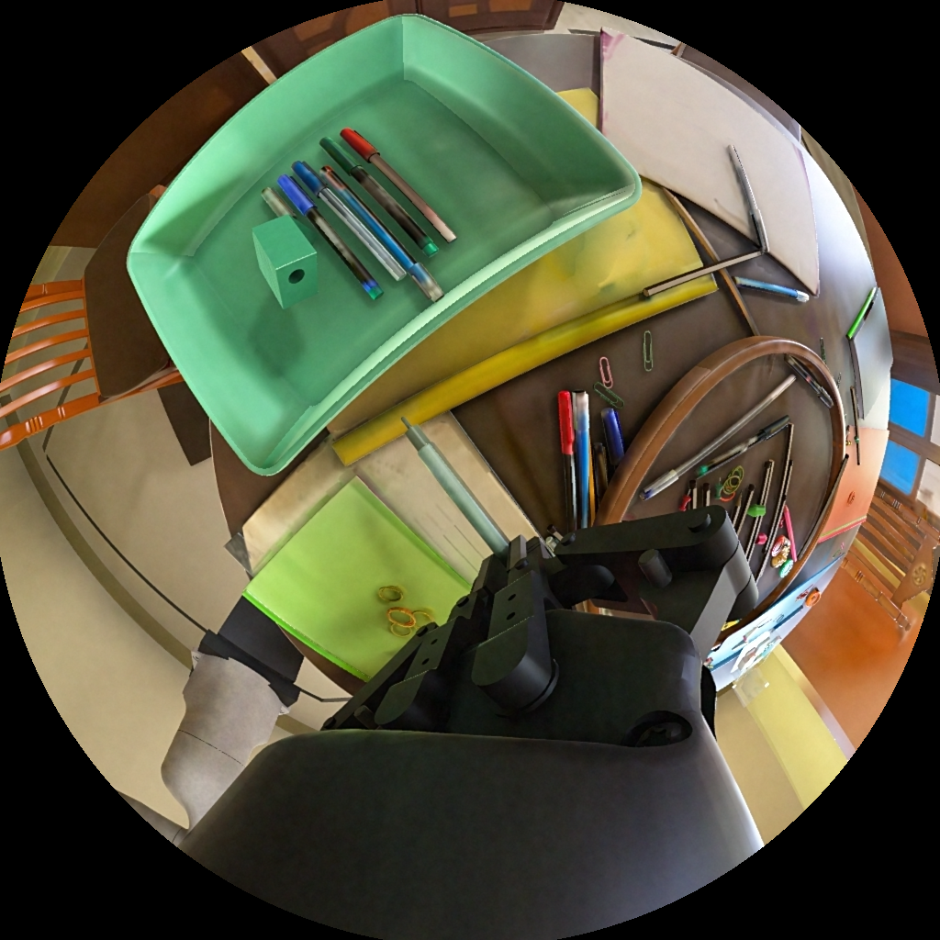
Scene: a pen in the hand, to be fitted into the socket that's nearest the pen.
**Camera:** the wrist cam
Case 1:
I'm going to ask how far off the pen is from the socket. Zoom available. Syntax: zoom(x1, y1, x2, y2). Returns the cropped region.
zoom(210, 240, 510, 540)
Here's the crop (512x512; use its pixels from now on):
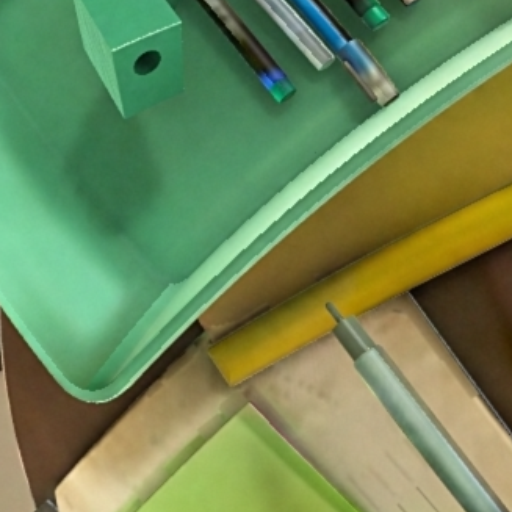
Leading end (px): (326, 302)
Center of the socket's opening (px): (147, 62)
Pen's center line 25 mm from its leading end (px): (381, 374)
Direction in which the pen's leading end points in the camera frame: [-0.61, -0.79, 0.02]
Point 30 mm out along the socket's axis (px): (185, 120)
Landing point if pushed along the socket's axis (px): (164, 68)
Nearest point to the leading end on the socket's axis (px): (312, 305)
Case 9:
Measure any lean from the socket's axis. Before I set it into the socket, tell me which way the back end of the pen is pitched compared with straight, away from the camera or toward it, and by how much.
Toward the camera by 3°
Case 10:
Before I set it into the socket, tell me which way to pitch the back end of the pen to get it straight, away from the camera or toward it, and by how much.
Away from the camera by 3°
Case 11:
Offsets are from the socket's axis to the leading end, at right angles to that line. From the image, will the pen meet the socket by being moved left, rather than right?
Yes
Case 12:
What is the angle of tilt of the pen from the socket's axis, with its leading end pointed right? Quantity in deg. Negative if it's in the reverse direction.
-1
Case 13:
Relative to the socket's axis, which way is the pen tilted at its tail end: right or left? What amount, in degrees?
1 deg right
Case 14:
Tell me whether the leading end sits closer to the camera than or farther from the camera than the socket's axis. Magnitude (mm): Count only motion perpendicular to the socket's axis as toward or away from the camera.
8 mm farther
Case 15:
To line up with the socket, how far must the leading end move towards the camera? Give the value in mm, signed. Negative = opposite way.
+8
